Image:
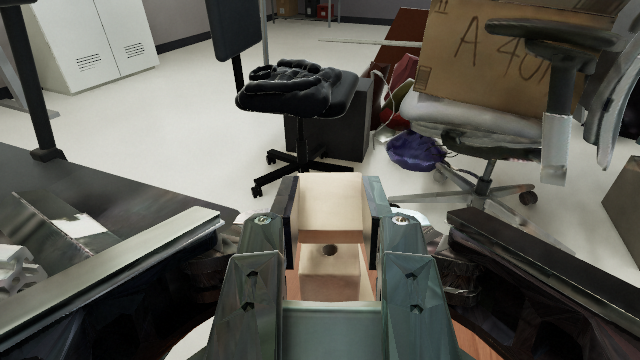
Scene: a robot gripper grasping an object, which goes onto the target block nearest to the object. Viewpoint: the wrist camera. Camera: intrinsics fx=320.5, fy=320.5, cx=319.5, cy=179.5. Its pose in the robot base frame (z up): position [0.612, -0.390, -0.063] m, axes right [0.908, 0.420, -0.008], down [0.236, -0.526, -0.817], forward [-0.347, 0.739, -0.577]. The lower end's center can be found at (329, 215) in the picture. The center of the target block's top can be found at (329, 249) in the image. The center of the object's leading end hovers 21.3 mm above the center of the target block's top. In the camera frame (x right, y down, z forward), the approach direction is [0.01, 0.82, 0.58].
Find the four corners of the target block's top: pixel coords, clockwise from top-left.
(302, 227), (357, 228), (361, 274), (297, 273)
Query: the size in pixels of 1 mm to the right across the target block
2.0
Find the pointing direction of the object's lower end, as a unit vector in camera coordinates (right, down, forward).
[0.02, 0.56, 0.83]
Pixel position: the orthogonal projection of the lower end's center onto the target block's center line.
(330, 217)
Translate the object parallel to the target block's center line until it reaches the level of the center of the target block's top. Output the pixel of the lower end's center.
(329, 246)
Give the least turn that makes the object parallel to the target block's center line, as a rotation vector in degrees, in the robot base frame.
[-19, -8, 0]
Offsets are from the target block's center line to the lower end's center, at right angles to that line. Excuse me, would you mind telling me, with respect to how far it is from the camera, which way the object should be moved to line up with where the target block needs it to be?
Nearer the camera
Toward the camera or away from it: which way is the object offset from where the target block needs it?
Away
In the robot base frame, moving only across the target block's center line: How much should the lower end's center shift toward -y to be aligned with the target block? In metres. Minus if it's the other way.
0.0015
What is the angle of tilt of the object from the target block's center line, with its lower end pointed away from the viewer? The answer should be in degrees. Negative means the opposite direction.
20.6
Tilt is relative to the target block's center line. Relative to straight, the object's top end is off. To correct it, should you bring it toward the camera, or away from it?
away
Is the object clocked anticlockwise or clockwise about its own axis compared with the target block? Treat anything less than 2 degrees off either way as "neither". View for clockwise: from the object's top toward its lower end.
neither
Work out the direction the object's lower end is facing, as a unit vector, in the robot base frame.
[-0.13, 0.33, -0.94]
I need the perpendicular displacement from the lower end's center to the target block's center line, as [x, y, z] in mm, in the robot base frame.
[0.8, -1.5, 0.0]
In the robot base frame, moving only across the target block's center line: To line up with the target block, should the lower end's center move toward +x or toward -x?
+x
